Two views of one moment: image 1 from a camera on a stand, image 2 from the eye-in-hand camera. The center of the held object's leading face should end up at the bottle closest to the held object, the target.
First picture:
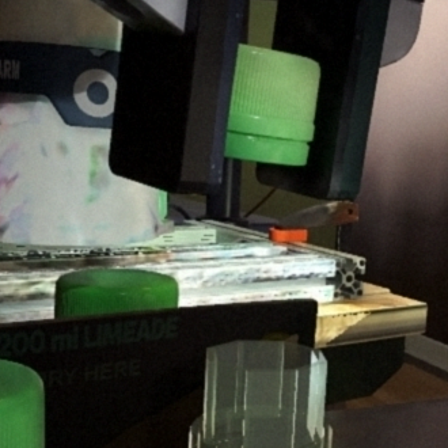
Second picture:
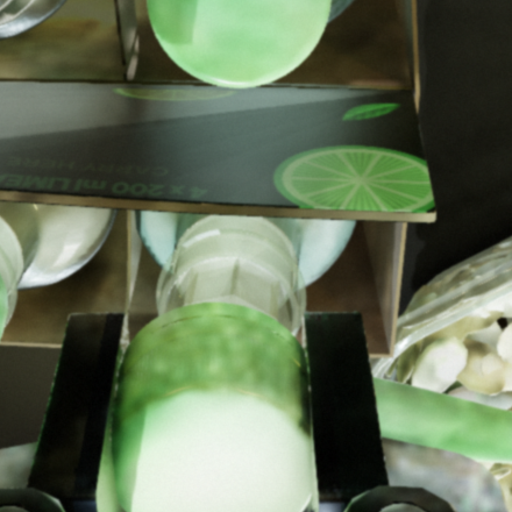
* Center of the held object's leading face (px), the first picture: [234, 153]
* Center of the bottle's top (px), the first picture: [266, 354]
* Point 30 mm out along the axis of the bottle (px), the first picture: [276, 175]
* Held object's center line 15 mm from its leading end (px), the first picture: [245, 65]
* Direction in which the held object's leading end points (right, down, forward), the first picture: [-0.16, 0.97, 0.17]
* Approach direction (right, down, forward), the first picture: [-0.08, 0.98, 0.17]
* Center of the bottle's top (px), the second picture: [223, 352]
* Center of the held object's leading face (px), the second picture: [215, 385]
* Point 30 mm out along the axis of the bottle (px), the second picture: [210, 460]
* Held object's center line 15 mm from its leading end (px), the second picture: [213, 457]
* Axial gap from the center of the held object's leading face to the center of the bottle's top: 32.6 mm
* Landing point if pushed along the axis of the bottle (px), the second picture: [229, 276]
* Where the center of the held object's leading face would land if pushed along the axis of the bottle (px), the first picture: [225, 336]
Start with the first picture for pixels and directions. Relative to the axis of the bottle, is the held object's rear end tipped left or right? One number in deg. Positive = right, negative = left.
5
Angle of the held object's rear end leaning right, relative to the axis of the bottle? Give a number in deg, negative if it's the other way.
5
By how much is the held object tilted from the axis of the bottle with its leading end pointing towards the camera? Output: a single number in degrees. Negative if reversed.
-1
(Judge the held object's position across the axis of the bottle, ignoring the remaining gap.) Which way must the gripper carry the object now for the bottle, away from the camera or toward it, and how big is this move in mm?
Toward the camera, 11.4 mm.
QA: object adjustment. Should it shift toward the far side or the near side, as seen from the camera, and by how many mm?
Near side, 11.4 mm
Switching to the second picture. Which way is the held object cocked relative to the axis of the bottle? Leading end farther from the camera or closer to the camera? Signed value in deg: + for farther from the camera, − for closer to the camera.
-3
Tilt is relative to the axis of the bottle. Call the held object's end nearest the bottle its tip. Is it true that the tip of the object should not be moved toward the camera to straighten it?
Yes
